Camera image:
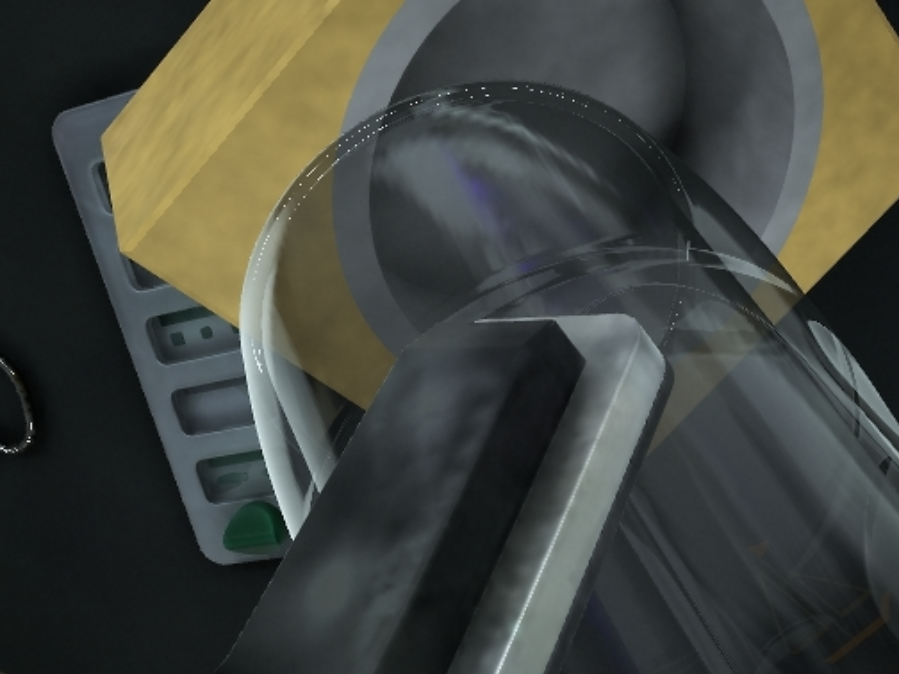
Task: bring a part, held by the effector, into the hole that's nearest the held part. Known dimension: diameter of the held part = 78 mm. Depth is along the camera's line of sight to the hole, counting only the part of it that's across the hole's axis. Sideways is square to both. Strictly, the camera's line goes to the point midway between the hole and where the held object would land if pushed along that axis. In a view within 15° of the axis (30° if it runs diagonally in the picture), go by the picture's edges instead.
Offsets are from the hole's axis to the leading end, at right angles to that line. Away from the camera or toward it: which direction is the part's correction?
Away from the camera.
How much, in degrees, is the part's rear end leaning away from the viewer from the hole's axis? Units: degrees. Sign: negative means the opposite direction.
-2
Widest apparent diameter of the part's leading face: 473 px
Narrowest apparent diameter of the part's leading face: 393 px
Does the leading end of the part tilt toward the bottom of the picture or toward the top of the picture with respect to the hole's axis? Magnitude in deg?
5 degrees up
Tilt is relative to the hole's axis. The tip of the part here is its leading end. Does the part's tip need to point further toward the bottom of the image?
Yes
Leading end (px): (477, 309)
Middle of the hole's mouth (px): (594, 180)
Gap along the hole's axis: 7.9 mm
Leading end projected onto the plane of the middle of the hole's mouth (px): (460, 289)
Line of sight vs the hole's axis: 34 degrees
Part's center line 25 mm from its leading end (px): (525, 391)
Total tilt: 5 degrees
